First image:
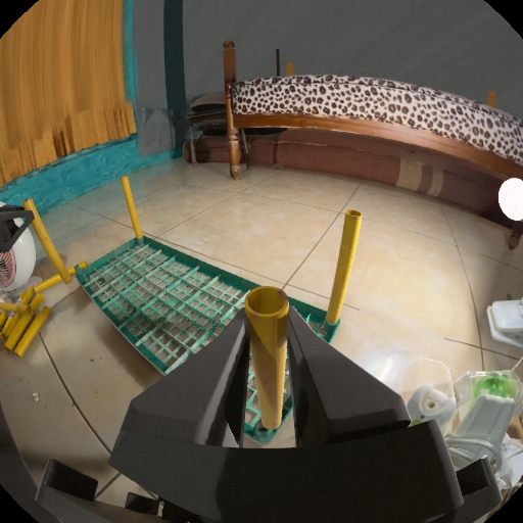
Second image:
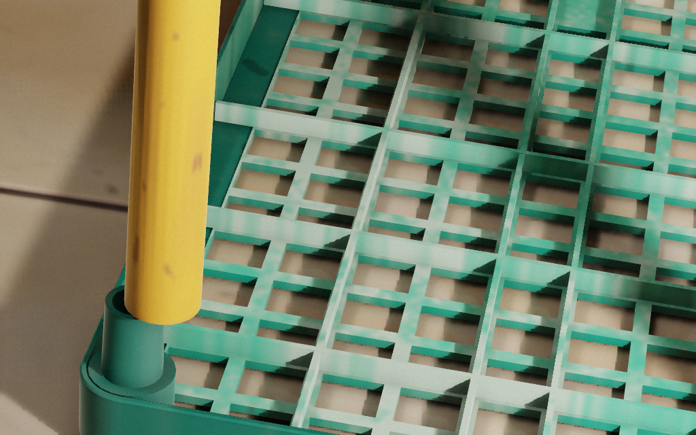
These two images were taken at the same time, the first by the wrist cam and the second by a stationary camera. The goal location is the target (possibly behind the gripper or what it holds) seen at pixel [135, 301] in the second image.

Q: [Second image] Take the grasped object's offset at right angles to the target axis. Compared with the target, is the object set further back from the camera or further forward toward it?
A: Further forward
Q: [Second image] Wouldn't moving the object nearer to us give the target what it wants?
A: No
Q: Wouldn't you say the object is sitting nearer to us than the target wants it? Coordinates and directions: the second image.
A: Yes
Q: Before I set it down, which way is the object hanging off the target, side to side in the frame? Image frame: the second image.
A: Right
